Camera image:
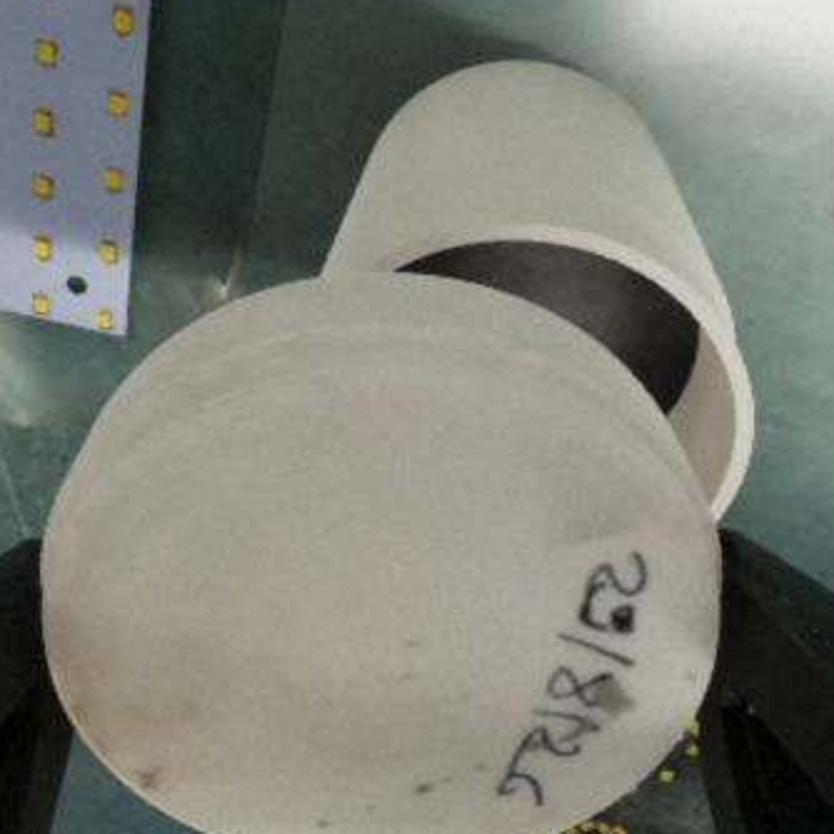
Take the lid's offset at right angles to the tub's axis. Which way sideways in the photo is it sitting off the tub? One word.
left

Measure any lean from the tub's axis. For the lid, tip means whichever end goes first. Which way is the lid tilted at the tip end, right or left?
Left

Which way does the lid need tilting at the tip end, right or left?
Right

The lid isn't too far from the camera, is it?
Yes, it is.
